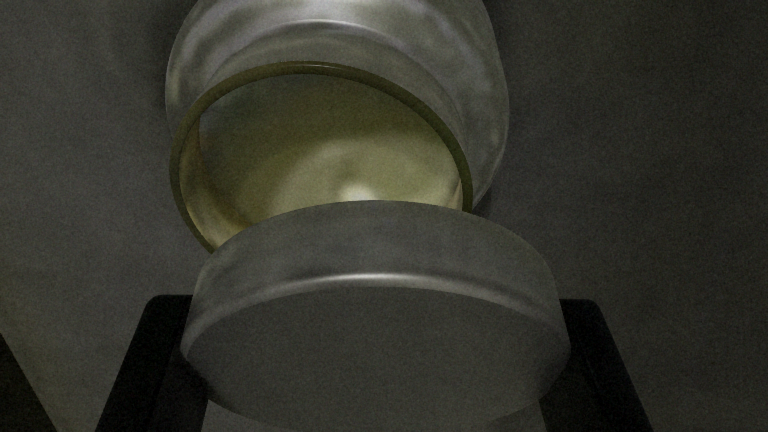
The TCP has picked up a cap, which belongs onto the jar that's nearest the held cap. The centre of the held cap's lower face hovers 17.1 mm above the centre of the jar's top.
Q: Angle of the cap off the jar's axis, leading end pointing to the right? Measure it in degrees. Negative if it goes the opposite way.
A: -4.9

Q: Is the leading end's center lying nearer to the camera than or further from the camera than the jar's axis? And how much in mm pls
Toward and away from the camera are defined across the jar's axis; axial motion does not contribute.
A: 9.0 mm further

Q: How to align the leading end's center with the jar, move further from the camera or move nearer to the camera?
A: nearer

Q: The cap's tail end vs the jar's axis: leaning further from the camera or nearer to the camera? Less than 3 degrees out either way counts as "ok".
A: further

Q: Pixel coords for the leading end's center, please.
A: [376, 313]

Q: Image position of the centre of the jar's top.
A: [321, 206]

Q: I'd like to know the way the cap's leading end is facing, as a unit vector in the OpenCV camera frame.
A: [-0.01, -0.77, 0.63]

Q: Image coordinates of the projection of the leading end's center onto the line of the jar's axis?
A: [306, 270]

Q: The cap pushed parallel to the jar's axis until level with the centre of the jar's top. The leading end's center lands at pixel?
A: [381, 248]
